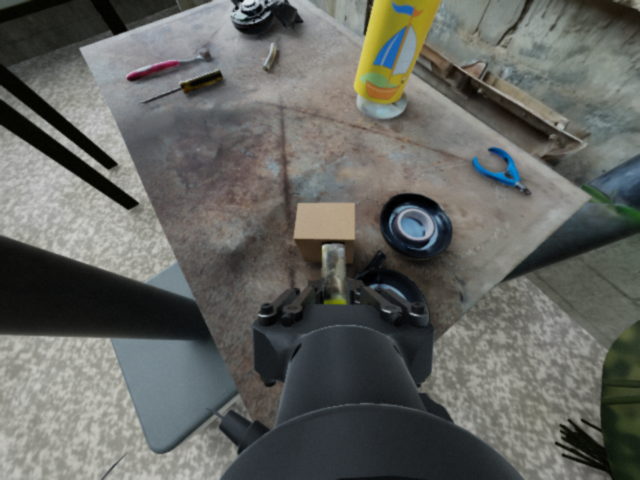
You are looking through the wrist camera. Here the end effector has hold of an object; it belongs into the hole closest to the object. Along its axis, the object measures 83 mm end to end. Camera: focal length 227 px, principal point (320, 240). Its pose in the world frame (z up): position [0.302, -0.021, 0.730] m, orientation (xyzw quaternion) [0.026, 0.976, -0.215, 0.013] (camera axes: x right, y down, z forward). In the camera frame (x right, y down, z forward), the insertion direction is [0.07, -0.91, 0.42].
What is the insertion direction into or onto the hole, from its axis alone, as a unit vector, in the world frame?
[-0.11, -0.99, 0.00]
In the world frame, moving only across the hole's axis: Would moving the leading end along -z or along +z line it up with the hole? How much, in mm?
Can't tell exactly from this view: somewhere between 8.0 mm -z and 4.0 mm +z. I'd look again from closer, or from another side.
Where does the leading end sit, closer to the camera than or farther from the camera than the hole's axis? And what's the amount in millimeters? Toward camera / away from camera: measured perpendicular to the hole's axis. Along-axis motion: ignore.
Unclear from this view: probably between 10.0 mm closer and 2.0 mm farther. A closer look or another angle would help.
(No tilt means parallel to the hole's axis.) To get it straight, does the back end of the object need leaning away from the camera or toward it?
Away from the camera
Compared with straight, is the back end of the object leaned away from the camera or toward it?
Toward the camera
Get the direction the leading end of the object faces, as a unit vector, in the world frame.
[-0.04, -0.99, -0.12]
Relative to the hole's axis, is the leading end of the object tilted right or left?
left
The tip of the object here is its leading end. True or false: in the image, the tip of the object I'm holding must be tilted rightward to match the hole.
True
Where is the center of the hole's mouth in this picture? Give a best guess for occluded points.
(333, 244)
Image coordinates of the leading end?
(333, 245)
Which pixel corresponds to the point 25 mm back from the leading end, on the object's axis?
(333, 266)
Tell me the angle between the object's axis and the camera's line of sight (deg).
60
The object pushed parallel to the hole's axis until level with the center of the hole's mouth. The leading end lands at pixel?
(333, 242)
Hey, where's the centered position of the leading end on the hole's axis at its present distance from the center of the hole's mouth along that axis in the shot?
(332, 247)
